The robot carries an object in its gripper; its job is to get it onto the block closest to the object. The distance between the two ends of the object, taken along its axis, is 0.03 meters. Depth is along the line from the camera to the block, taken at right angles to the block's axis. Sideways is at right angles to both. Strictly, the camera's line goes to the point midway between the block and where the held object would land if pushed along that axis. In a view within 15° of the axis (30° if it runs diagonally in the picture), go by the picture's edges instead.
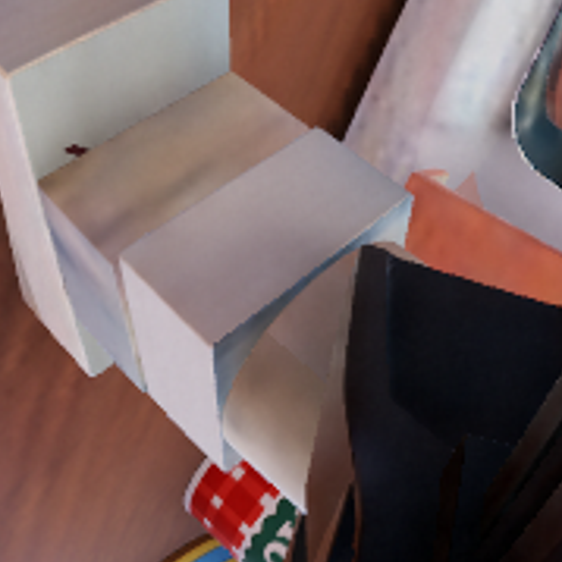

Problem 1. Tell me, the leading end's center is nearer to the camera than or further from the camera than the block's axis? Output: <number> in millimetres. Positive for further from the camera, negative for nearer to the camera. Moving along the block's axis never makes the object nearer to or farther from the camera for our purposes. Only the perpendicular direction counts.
-2.5
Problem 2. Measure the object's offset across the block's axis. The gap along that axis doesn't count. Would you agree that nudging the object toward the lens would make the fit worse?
Yes
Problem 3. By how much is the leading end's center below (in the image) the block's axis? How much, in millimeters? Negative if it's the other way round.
0.0
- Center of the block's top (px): [315, 345]
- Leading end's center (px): [317, 346]
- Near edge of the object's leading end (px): [278, 312]
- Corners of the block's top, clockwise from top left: [211, 348], [417, 192], [385, 342], [224, 476]
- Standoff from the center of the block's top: 1.1 mm
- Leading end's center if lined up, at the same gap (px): [322, 351]
